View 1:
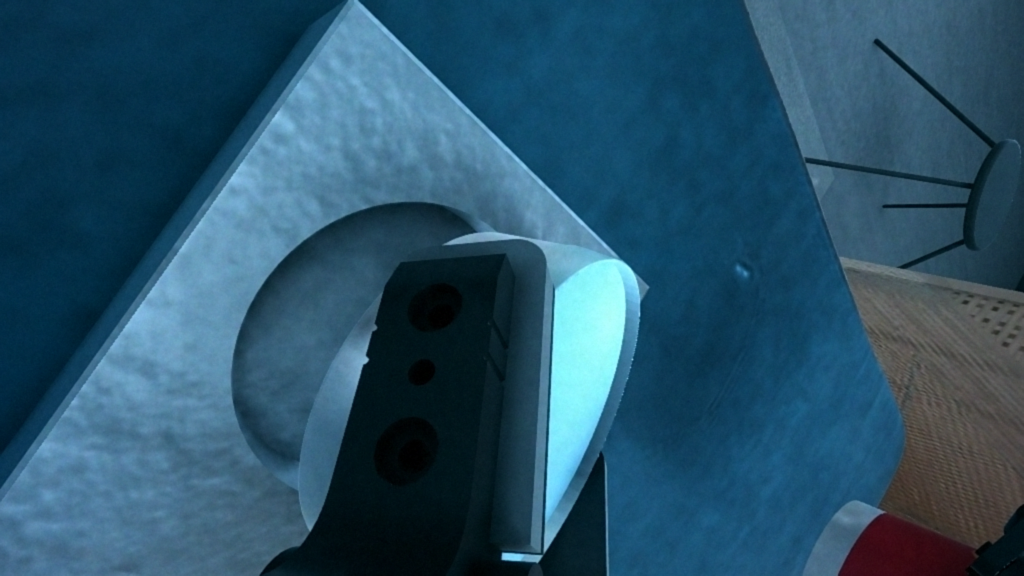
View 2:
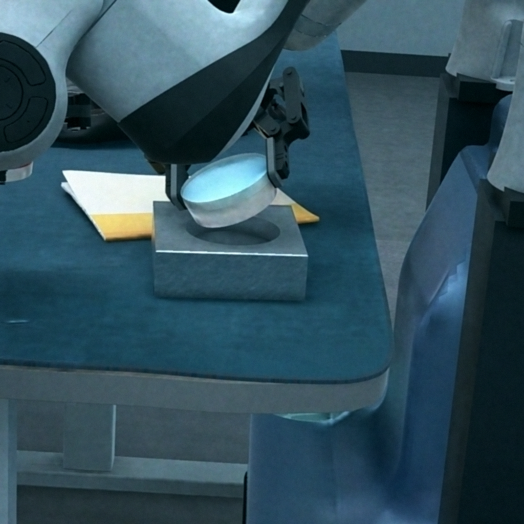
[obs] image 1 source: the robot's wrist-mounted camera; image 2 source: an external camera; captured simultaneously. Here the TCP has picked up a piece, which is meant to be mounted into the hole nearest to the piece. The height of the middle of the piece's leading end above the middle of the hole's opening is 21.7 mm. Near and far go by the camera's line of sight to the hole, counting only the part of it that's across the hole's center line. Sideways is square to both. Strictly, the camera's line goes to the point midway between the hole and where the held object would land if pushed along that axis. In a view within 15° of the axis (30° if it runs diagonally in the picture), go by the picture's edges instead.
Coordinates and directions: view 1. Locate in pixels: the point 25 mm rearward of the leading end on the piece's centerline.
(541, 447)
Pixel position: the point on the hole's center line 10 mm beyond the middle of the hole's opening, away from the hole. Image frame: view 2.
(233, 217)
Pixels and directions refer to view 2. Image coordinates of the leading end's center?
(236, 204)
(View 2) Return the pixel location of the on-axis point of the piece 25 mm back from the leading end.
(225, 178)
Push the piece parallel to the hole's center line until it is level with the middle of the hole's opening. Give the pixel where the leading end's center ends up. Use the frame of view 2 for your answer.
(234, 229)
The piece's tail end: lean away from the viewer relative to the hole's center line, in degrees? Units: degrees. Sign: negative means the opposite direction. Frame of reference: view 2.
-8
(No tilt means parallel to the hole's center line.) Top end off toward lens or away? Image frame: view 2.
toward
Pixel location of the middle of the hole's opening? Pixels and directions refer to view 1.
(410, 360)
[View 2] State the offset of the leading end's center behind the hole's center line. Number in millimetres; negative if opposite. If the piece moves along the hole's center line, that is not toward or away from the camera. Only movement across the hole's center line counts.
-0.5
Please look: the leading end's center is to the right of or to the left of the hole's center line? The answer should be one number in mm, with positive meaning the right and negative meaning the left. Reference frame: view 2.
1.4
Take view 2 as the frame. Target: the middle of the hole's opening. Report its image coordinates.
(232, 229)
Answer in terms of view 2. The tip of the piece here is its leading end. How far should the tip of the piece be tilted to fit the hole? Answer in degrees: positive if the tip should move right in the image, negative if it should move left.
-23°
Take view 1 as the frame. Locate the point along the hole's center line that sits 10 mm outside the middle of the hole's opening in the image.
(426, 375)
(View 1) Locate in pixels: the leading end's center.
(445, 391)
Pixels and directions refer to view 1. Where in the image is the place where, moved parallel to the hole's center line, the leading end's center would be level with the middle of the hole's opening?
(407, 355)
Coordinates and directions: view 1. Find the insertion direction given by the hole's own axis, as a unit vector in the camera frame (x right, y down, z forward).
[-0.55, -0.25, 0.80]
